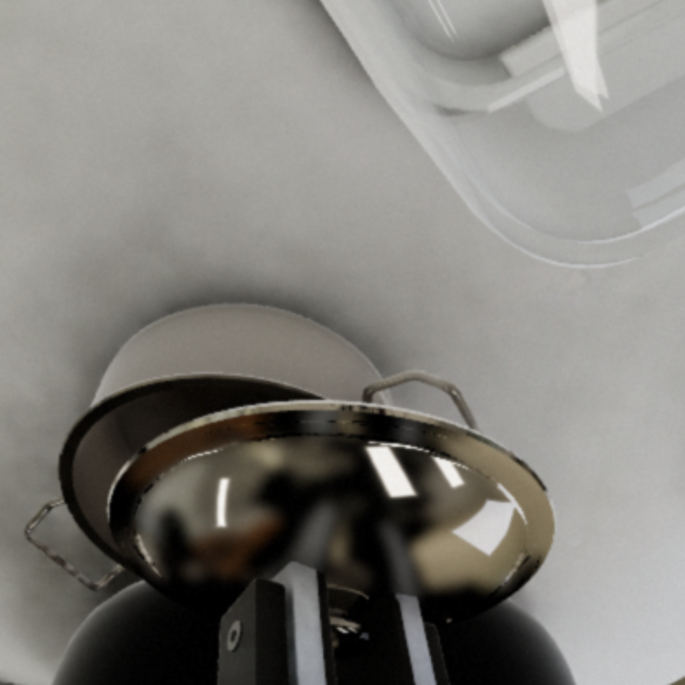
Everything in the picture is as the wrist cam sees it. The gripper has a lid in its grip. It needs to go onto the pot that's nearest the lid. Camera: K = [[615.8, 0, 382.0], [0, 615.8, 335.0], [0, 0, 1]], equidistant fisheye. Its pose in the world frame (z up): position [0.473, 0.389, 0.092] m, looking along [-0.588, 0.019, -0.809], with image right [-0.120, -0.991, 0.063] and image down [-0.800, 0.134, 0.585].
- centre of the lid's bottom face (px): (330, 547)
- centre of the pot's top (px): (234, 517)
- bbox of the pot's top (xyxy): [57, 375, 417, 606]
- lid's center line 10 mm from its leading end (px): (329, 588)
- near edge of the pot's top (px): (233, 375)
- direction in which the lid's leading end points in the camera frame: [-0.03, -0.64, 0.77]
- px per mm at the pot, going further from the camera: 2.4
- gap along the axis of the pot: 0.016 m
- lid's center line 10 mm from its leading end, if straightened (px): (331, 586)
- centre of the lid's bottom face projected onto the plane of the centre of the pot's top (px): (330, 492)
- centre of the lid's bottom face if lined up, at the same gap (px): (228, 570)
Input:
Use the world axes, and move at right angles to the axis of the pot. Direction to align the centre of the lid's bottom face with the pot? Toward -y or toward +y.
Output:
+y
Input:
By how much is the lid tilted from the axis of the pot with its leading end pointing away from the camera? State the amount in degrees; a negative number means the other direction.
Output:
-4.3
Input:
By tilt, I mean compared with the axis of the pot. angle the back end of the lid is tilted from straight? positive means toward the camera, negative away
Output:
-4.3°
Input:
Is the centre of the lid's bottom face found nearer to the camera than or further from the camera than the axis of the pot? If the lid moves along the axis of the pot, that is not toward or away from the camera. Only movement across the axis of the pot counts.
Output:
nearer
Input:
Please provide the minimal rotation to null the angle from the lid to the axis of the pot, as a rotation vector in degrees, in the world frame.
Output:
[2, 4, 0]
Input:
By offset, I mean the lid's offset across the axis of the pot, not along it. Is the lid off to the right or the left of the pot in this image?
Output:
The right
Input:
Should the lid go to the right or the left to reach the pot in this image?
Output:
The left
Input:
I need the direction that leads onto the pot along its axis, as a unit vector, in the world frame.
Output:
[0.00, 0.00, -1.00]
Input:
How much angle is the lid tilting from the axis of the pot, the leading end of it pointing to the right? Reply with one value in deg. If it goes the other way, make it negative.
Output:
1.3
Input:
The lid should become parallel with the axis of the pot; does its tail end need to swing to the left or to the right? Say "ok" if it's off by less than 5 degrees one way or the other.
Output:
ok
